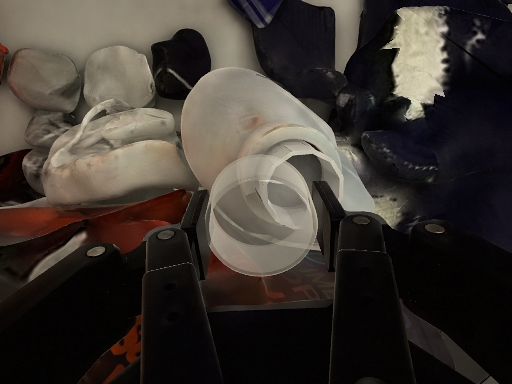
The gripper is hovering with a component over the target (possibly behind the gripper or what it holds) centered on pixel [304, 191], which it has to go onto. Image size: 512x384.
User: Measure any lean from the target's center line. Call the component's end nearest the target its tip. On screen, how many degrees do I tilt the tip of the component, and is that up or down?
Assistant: 5°, down

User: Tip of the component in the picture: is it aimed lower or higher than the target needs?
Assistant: higher

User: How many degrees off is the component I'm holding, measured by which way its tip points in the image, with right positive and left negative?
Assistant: 5°

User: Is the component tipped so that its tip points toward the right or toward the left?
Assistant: Its tip points toward the right.

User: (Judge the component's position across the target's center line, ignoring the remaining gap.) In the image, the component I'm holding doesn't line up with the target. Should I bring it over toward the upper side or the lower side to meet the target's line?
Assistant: upper

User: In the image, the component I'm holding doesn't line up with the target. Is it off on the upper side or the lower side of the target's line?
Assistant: lower

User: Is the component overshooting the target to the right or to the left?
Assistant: left
